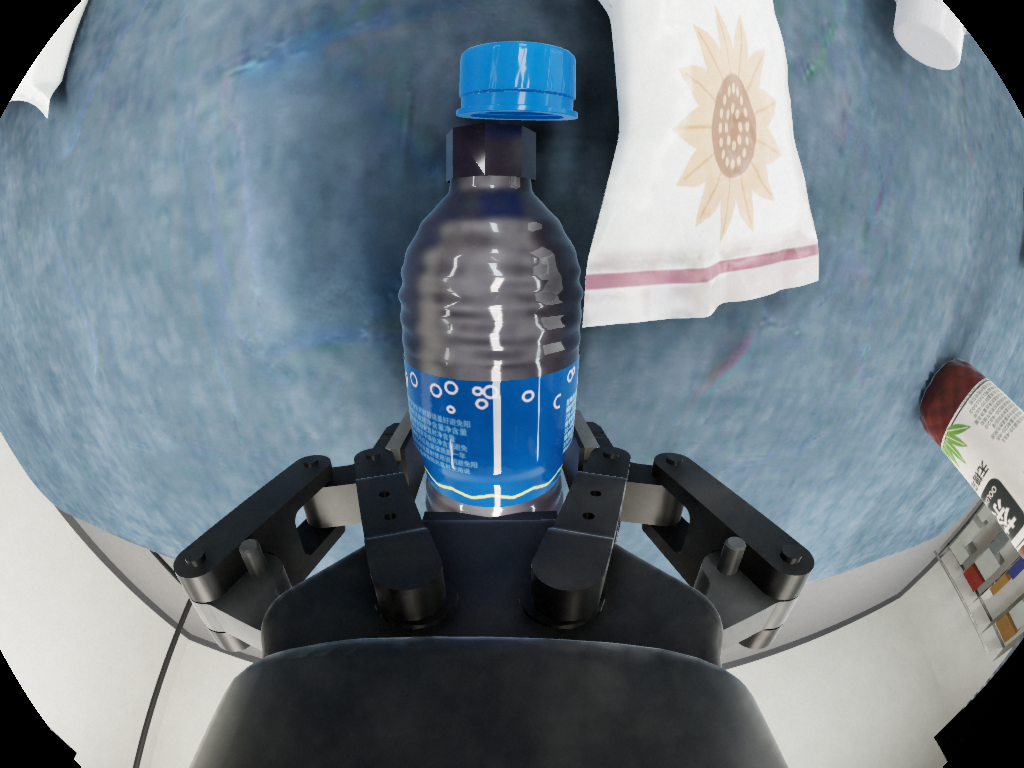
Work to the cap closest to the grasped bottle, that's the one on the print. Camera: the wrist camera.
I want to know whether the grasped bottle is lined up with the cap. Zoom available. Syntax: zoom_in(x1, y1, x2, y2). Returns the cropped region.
zoom_in(280, 0, 670, 390)
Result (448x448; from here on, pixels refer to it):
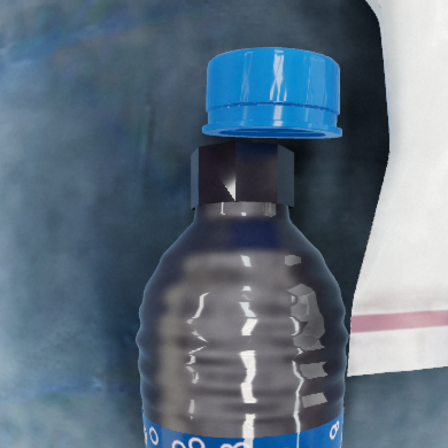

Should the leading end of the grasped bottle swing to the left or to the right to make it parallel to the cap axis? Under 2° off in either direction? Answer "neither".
neither

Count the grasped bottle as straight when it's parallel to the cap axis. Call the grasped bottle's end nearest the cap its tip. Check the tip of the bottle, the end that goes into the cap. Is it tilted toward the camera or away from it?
Away from it

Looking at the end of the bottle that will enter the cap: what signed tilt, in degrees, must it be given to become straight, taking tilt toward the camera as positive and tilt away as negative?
11°

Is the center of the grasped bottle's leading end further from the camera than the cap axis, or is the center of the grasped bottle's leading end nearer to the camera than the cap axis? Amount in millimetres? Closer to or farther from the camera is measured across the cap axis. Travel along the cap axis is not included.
Can't tell exactly from this view: probably between 4.0 mm further and 17.0 mm further. A closer look or another angle would help.
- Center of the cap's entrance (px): (272, 132)
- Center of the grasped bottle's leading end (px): (241, 153)
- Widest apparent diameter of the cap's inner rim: 107 px
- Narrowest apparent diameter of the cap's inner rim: 9 px
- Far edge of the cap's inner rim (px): (270, 136)
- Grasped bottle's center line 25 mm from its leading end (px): (241, 246)
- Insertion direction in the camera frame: [0.02, -0.83, -0.55]
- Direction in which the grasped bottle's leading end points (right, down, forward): [0.00, -0.92, -0.39]
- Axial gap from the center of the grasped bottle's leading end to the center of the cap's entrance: 4.7 mm
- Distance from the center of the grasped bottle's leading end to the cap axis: 11.4 mm
